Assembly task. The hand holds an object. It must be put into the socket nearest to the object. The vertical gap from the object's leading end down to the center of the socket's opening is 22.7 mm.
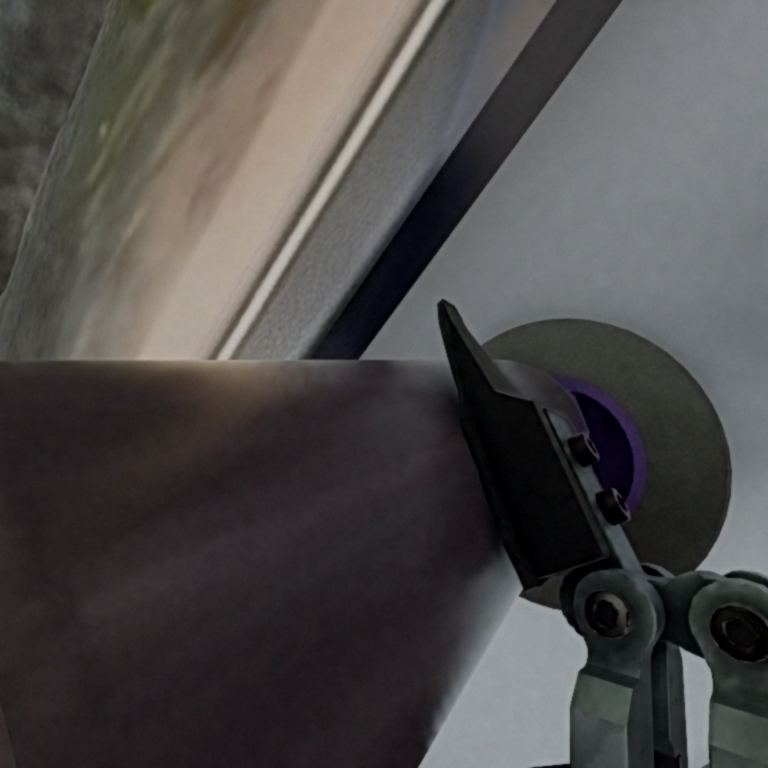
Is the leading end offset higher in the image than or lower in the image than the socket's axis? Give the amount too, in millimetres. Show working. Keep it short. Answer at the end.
Leading end at (515, 434), socket at (550, 459)
Gap along the axis ≈ 22.7 mm
Pushed straight in, it lands at (530, 434)
Its miss has a component of 27.2 px up in the image
Scale that way ≈ 2.01 px/mm
Offset = 27.2 / 2.01 = 13.5 mm
Answer: Higher, 13.5 mm
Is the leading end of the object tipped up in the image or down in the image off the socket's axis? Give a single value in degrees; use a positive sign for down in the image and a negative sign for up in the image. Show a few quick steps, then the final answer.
Leading end at (515, 434)
50 mm back along its center line: (479, 453)
If it were straight, that would be at (471, 435)
The difference has a component of 19.1 px down in the image
At about 2.68 px/mm, that's 19.1 / 2.68 = 7.1 mm
Its back end leans asin(7.1 / 50) = 8° that way, so its leading end points up in the image
Answer: -8
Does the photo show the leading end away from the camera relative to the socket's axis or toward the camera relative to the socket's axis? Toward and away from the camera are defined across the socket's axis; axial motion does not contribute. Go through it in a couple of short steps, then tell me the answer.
Leading end at (515, 434), socket at (550, 459)
Gap along the axis ≈ 22.7 mm
Pushed straight in, it lands at (530, 434)
Its miss has a component of 16.3 px away from the camera
Scale that way ≈ 2.01 px/mm
Offset = 16.3 / 2.01 = 8.1 mm
Answer: Away
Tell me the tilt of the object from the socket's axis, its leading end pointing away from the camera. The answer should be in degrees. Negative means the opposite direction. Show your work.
Leading end at (515, 434)
50 mm back along its center line: (479, 453)
If it were straight, that would be at (471, 435)
The difference has a component of 4.7 px toward the camera
At about 2.47 px/mm, that's 4.7 / 2.47 = 1.9 mm
Its back end leans asin(1.9 / 50) = 2° that way, so its leading end points away from the camera
Answer: 2
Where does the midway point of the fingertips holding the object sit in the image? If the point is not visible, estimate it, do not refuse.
(340, 372)
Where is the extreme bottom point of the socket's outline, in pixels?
(562, 536)
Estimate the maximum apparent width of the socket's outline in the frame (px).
157 px
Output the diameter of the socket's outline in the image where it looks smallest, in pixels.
143 px
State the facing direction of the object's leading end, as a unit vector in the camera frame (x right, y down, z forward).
[0.52, -0.05, 0.85]
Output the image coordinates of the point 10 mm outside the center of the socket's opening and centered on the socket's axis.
(544, 460)
